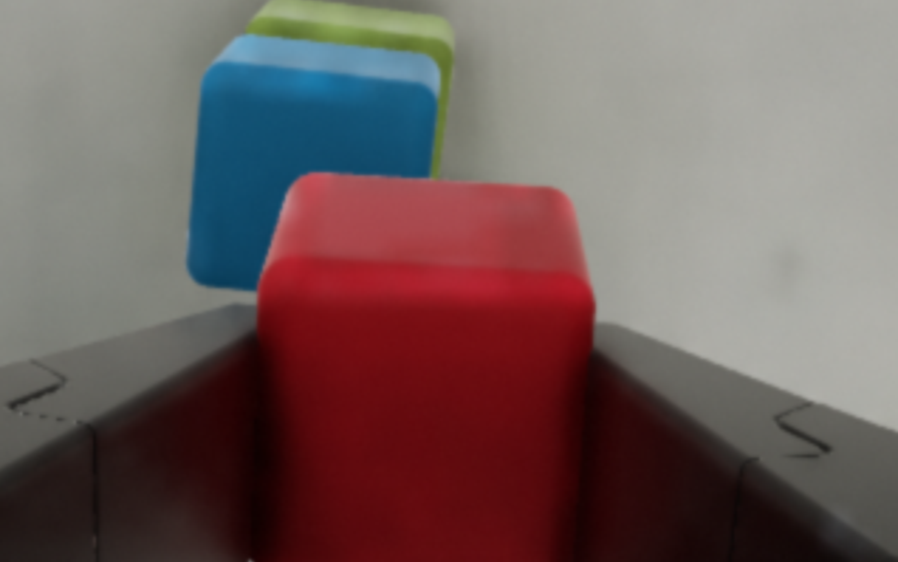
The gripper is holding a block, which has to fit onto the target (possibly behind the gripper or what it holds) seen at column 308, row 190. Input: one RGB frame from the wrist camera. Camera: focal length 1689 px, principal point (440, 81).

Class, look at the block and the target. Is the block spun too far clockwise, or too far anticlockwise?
anticlockwise
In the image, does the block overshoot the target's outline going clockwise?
No.
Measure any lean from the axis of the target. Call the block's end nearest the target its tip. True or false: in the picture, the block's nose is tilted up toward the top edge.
True
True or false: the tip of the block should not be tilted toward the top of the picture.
True
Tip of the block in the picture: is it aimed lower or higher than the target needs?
higher
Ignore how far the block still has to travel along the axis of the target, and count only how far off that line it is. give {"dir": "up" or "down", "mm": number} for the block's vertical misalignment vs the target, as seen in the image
{"dir": "down", "mm": 2.6}
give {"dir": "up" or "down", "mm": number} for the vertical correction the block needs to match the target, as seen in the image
{"dir": "up", "mm": 2.6}
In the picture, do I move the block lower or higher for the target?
Move it higher in the picture.
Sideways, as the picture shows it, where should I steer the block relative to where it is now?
Further left
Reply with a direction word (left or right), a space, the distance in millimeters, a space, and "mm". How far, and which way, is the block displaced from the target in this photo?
right 13.4 mm
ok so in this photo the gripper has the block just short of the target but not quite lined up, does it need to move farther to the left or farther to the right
farther to the left
